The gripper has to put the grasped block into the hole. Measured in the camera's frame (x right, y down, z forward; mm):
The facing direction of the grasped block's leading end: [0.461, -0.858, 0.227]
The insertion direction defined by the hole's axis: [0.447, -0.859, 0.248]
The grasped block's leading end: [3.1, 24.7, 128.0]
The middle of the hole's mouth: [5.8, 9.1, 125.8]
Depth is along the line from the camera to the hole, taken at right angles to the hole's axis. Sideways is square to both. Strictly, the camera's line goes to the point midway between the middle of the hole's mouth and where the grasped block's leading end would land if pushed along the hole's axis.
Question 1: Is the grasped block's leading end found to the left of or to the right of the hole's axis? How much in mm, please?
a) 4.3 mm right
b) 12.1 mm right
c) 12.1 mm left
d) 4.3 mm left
a
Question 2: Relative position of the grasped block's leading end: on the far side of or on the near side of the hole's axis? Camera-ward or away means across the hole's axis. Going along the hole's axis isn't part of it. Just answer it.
far side
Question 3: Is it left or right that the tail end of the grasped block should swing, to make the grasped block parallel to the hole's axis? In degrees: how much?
right, 1°
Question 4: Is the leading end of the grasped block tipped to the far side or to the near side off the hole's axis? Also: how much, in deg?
near side, 1°
